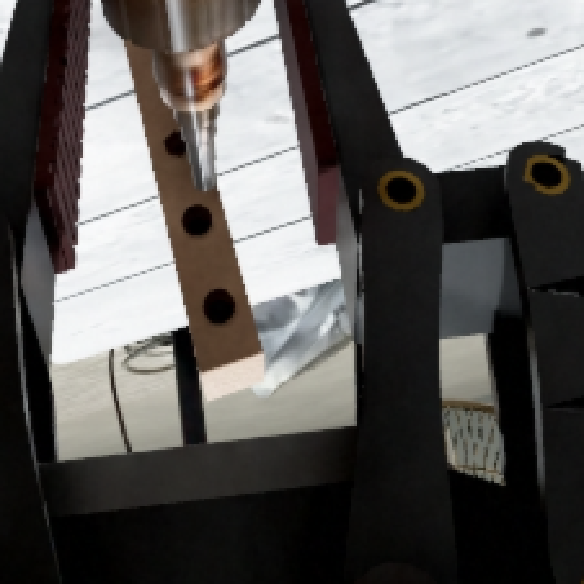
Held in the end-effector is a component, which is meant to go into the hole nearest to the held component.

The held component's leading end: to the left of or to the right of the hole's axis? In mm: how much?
3.5 mm right
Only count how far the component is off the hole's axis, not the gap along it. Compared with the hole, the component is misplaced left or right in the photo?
Right
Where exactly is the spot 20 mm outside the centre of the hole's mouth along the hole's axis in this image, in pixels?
(192, 191)
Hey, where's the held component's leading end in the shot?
(205, 182)
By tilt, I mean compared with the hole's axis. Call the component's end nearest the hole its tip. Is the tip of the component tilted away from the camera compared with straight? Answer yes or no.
no
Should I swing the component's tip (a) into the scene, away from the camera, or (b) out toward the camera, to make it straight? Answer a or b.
a
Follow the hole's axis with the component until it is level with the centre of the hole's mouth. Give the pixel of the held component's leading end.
(208, 203)
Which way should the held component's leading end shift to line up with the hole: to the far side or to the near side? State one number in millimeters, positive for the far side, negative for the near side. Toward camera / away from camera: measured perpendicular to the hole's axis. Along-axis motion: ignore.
-3.4
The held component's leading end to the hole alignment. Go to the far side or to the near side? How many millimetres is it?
3.4 mm to the near side
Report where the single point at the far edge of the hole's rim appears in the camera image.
(194, 204)
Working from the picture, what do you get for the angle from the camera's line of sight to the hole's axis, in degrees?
19
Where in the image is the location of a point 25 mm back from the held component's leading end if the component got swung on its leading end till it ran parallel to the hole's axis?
(199, 140)
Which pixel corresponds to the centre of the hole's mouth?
(197, 220)
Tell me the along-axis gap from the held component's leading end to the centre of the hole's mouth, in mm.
14.4
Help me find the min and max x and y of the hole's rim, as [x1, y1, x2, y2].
[181, 204, 212, 235]
